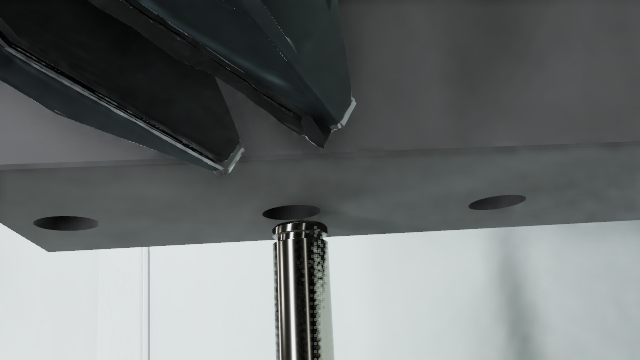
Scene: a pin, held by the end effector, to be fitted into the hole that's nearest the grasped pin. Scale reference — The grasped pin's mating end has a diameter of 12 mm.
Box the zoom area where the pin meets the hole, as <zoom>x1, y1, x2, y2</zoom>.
<zoom>180, 120, 420, 360</zoom>
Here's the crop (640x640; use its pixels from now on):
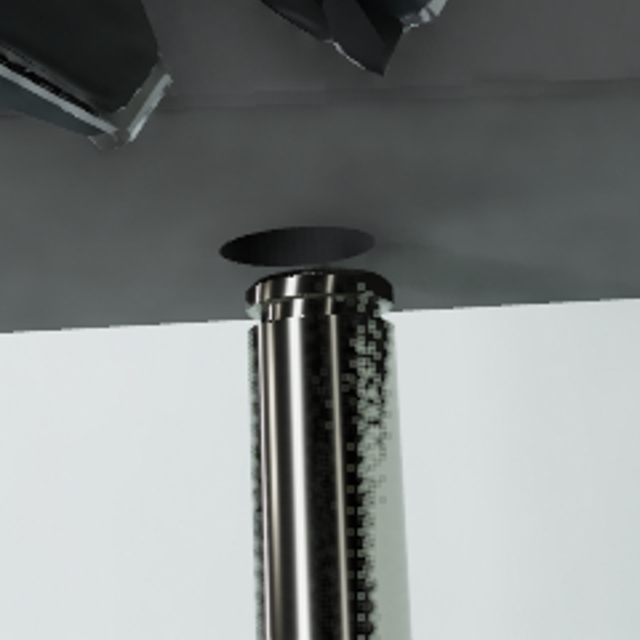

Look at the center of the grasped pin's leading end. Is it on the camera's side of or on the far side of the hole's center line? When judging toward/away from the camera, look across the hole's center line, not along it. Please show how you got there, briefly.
Leading end at (319,283), hole at (298,247)
Gap along the axis ≈ 2.8 mm
Pushed straight in, it lands at (317,250)
Its miss has a component of 4.9 px away from the camera
Scale that way ≈ 3.0 px/mm
Offset = 4.9 / 3.0 = 1.6 mm
So: Far side

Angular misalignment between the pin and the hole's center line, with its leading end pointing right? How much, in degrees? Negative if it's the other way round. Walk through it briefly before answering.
Leading end at (319,283)
20 mm back along its center line: (329,533)
If it were straight, that would be at (336,533)
The difference has a component of 7.2 px left
At about 12.83 px/mm, that's 7.2 / 12.83 = 0.6 mm
Its rear end leans asin(0.6 / 20) = 2° that way, so its leading end points right
So: +2

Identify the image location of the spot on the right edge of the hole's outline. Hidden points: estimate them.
(376,241)

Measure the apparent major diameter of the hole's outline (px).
157

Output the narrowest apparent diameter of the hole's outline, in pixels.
39

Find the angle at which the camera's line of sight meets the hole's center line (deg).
76

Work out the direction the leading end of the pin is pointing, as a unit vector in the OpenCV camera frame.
[-0.05, -0.95, 0.30]
